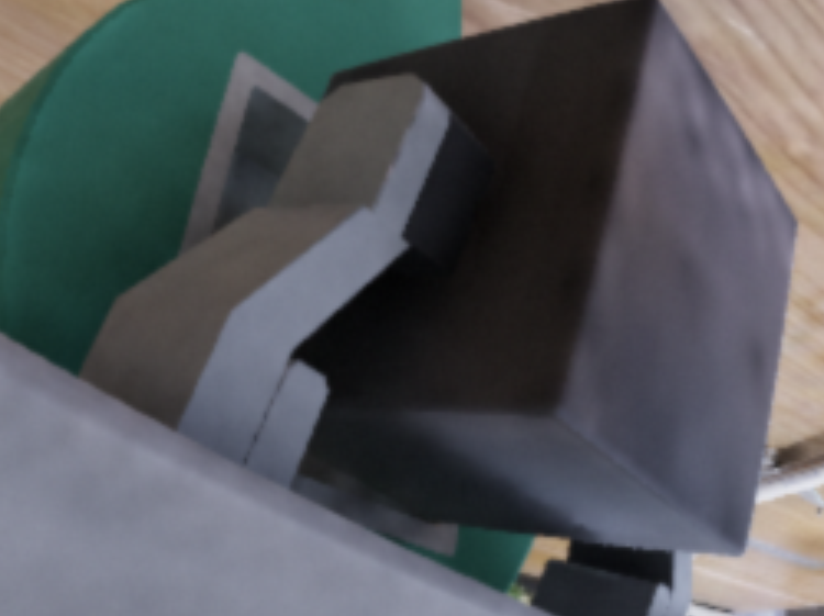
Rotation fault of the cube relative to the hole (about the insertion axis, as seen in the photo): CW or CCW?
CW
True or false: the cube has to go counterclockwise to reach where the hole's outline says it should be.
True.
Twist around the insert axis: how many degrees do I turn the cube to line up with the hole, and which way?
4°, counterclockwise
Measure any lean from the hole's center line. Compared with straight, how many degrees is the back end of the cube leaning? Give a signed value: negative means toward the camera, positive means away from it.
-2°
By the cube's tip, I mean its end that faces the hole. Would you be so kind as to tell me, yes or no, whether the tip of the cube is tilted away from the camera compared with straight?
Yes
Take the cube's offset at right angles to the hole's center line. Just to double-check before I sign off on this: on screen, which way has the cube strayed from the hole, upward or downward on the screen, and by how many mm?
Downward, 0.8 mm
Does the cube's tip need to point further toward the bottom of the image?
Yes
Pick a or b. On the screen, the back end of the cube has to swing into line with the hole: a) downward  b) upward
b
